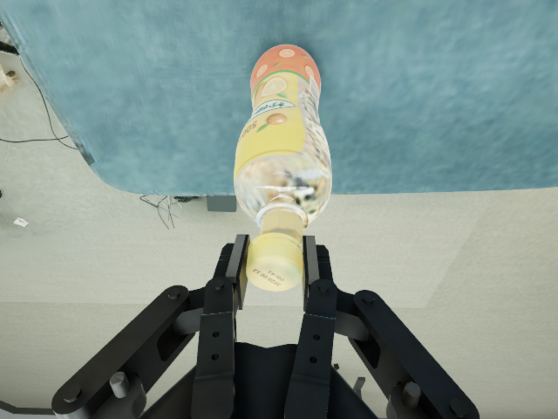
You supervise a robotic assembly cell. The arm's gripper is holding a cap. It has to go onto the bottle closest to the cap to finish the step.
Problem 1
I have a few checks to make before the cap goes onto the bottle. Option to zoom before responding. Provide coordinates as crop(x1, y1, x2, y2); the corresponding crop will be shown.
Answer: crop(230, 200, 330, 300)
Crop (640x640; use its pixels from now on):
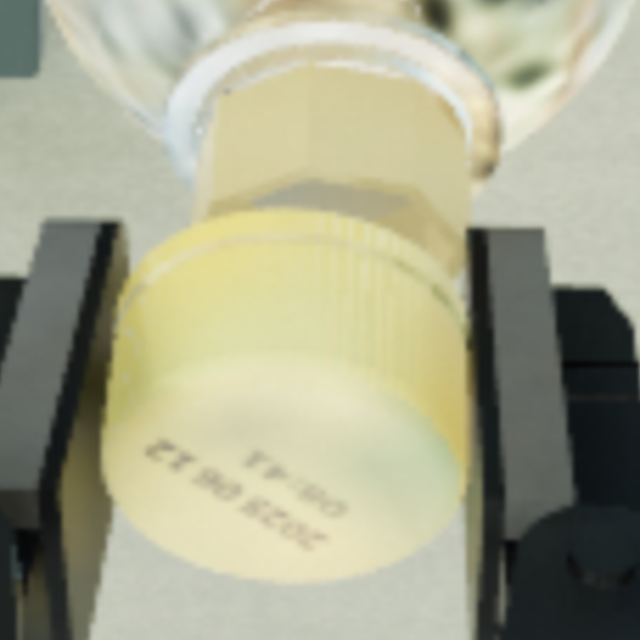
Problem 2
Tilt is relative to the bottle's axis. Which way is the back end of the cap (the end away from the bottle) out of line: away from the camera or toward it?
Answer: Toward it
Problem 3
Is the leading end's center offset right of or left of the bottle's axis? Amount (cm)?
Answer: 0.29 cm left
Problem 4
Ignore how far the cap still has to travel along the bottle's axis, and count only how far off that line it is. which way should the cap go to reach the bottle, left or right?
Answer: right
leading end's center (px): x=293, y=328
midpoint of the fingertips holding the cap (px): x=292, y=349
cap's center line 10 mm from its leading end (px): x=287, y=419
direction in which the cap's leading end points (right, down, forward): [0.04, -0.67, 0.74]
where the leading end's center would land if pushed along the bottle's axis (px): x=296, y=260
